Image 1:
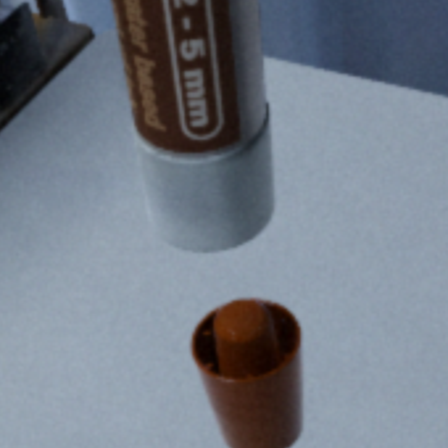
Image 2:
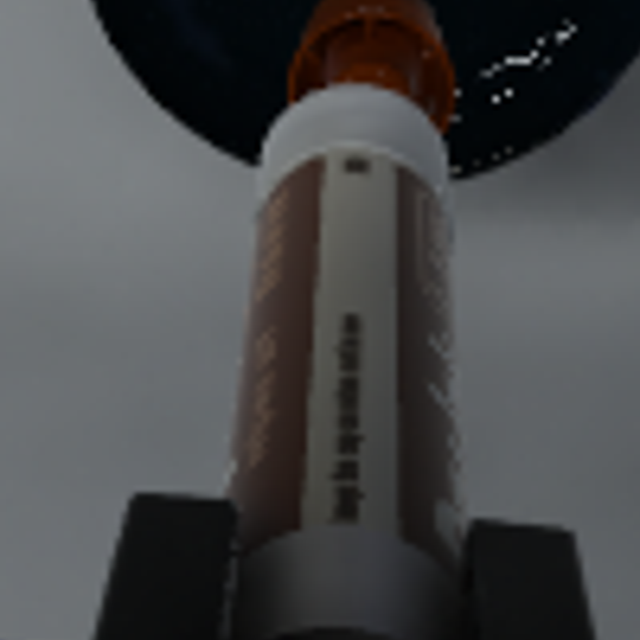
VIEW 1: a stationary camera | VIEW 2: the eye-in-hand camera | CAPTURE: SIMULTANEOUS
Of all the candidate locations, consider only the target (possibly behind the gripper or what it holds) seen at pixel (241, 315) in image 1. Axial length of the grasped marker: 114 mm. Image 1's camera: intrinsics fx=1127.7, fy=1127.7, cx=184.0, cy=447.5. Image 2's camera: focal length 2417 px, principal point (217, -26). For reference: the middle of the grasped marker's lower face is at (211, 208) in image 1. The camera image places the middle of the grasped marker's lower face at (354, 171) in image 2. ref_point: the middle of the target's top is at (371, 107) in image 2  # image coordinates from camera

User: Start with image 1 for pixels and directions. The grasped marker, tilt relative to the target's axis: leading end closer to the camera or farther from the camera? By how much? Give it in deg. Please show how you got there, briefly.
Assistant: If it were straight, the grasped marker would be seen about 50° from end-on
It's seen about 48° from end-on
Its rear end leans 50 - 48 = 2° closer to the camera, so its leading end points farther from the camera
=> farther, 2°

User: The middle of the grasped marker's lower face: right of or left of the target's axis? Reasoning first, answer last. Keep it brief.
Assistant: Leading end at (211, 208), target at (241, 315)
Gap along the axis ≈ 23.3 mm
Pushed straight on, it lands at (233, 321)
Its miss has a component of 8.3 px left
Scale that way ≈ 6.38 px/mm
Offset = 8.3 / 6.38 = 1.3 mm
=> left

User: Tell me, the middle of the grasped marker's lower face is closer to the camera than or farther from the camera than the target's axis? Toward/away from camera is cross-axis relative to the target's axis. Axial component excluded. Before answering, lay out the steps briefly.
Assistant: Image 1: leading end at (211, 208), target at (241, 315)
Image 2: leading end at (354, 171), target at (371, 107)
Let g be the gap along the axis, d the offset away from image 1's camera, and s the offset to the right in image 1
s ≈ -1.3 mm
In image 1 it looks 15.5 mm out along the axis: 0.7 g + 0.71 d = 15.5
In image 2 it looks 6.1 mm out along the axis: 0.28 g - 0.55 d + 0.79 s = 6.1
Solving: g = 23.3 mm, d = -1.1 mm
=> closer

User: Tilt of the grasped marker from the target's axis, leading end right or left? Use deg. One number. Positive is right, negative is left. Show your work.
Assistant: Leading end at (211, 208)
20 mm back along its center line: (196, 89)
If it were straight, that would be at (188, 87)
The difference has a component of 8.1 px right
At about 7.91 px/mm, that's 8.1 / 7.91 = 1.0 mm
Its rear end leans asin(1.0 / 20) = 3° that way, so its leading end points left
=> -3

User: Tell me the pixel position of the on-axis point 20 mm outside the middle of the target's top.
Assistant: (223, 218)

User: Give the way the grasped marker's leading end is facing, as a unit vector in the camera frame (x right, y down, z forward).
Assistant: [0.11, 0.58, 0.81]

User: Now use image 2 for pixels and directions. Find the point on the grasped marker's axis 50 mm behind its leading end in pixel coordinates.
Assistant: (347, 416)

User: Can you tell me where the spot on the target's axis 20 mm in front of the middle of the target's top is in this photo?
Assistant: (371, 165)

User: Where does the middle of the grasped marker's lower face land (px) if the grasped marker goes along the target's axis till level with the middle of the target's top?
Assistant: (355, 103)

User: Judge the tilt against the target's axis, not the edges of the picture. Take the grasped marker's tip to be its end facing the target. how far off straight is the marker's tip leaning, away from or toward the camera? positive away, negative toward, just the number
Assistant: -4°

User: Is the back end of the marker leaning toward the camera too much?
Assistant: No
